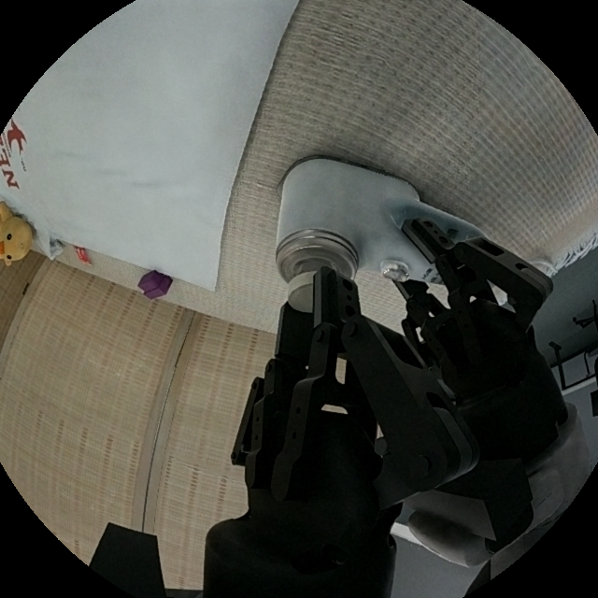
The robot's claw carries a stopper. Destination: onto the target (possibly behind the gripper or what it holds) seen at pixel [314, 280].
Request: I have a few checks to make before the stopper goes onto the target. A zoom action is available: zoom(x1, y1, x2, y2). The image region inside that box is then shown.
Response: zoom(280, 230, 380, 330)
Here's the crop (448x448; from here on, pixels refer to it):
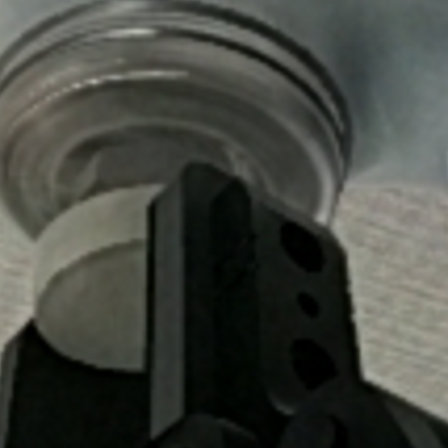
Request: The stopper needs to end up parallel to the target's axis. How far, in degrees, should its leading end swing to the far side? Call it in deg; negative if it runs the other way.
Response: -3
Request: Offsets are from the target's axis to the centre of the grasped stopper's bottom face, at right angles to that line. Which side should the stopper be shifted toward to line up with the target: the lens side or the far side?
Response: the far side
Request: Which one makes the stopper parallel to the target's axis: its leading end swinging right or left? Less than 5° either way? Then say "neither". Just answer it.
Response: Right
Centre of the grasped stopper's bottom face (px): (144, 260)
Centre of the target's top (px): (153, 228)
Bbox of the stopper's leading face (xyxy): [31, 185, 255, 324]
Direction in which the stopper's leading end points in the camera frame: [-0.06, -0.82, 0.57]
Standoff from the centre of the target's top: 7.6 mm
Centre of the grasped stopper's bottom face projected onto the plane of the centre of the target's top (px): (149, 216)
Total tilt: 12°
